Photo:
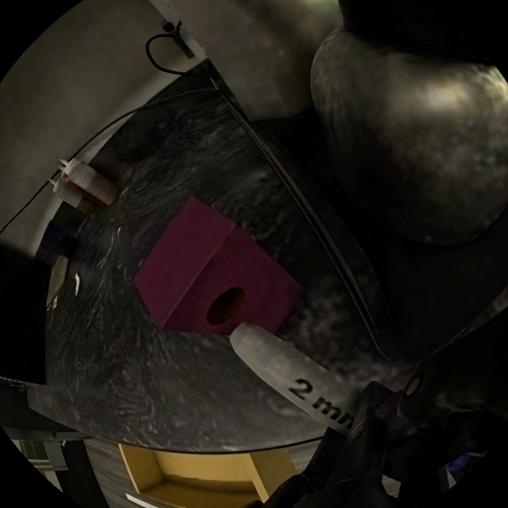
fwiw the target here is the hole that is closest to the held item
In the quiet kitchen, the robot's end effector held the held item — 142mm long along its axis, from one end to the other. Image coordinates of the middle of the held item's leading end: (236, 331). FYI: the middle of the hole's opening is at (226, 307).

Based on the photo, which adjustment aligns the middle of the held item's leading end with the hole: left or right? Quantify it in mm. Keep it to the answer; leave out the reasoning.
right, 4.3 mm
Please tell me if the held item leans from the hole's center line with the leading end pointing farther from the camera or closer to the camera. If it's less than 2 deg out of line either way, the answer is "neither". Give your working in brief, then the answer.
If it were straight, the held item would be seen about 66° from end-on
It's seen about 74° from end-on
Its rear end leans 74 - 66 = 8° farther from the camera, so its leading end points closer to the camera
So: closer
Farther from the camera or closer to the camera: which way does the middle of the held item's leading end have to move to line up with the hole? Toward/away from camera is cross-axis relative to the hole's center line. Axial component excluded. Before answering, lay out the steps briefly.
Leading end at (236, 331), hole at (226, 307)
Gap along the axis ≈ 8.9 mm
Pushed straight in, it lands at (224, 318)
Its miss has a component of 6.6 px farther from the camera
Scale that way ≈ 1.09 px/mm
Offset = 6.6 / 1.09 = 6.1 mm
So: closer
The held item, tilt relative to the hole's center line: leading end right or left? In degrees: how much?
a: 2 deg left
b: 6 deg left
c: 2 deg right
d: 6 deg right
b
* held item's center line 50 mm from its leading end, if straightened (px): (324, 410)
